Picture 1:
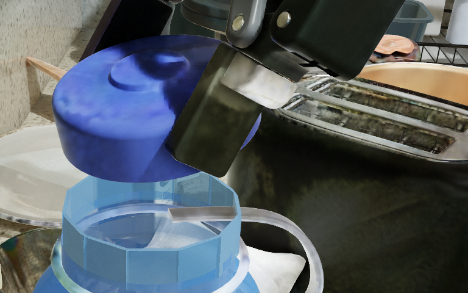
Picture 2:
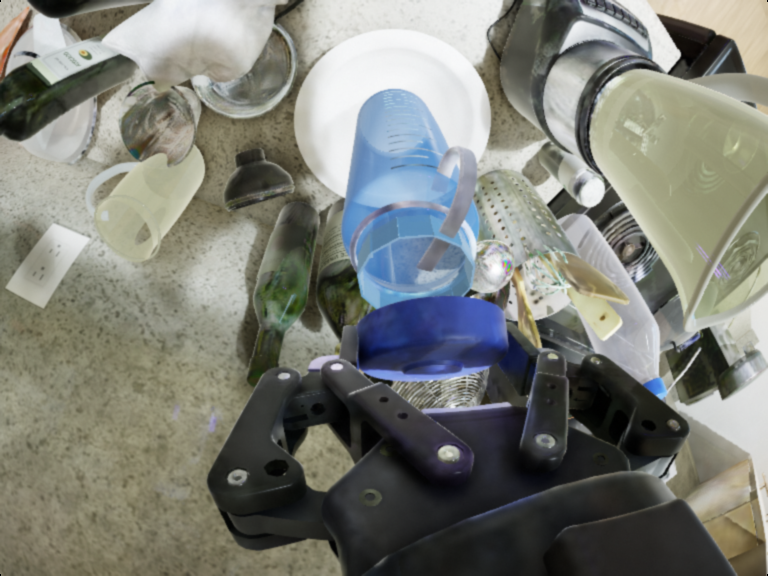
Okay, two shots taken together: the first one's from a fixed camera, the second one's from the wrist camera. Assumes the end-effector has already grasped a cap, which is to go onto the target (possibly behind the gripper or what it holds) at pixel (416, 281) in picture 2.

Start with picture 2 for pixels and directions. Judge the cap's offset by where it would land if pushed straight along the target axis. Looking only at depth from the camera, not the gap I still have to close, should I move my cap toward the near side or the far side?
Toward the far side.
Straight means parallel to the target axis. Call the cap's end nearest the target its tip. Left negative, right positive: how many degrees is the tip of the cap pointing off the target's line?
3°
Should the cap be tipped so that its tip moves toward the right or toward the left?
Its tip should move toward the left.
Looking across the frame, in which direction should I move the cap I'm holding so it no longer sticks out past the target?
To the left.
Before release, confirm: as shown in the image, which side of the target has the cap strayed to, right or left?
Right
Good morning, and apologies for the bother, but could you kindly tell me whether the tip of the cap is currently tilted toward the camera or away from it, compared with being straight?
Toward
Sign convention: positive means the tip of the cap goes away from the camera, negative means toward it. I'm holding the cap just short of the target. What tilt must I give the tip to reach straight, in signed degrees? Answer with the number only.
14
